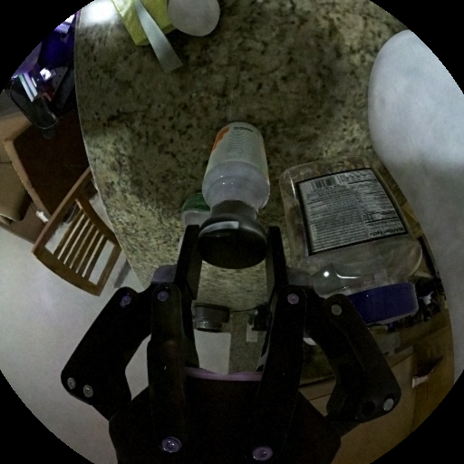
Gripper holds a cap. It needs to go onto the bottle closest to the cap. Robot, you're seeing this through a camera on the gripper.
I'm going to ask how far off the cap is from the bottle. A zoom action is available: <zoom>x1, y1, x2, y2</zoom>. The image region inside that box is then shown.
<zoom>180, 170, 280, 270</zoom>
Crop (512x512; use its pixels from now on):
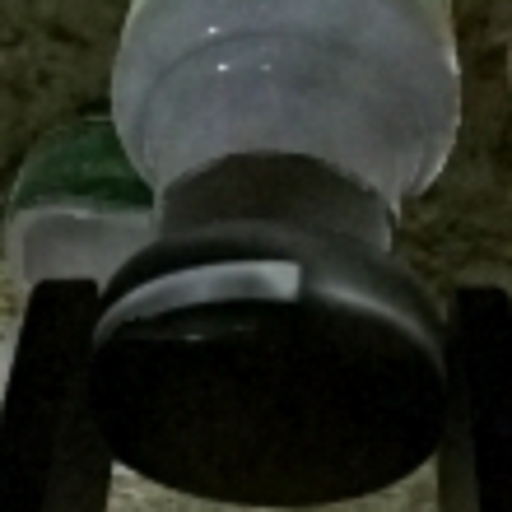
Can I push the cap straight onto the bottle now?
Yes. It's lined up and straight, so guide it straight on.
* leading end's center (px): [269, 330]
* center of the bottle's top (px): [274, 239]
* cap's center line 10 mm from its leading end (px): [265, 403]
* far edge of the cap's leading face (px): [263, 414]
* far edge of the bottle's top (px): [268, 312]
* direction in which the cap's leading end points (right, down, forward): [0.05, -0.81, 0.58]
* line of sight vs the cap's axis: 55 degrees
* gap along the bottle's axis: 14 mm
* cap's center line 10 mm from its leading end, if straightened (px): [264, 404]
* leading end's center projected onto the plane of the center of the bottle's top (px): [277, 238]
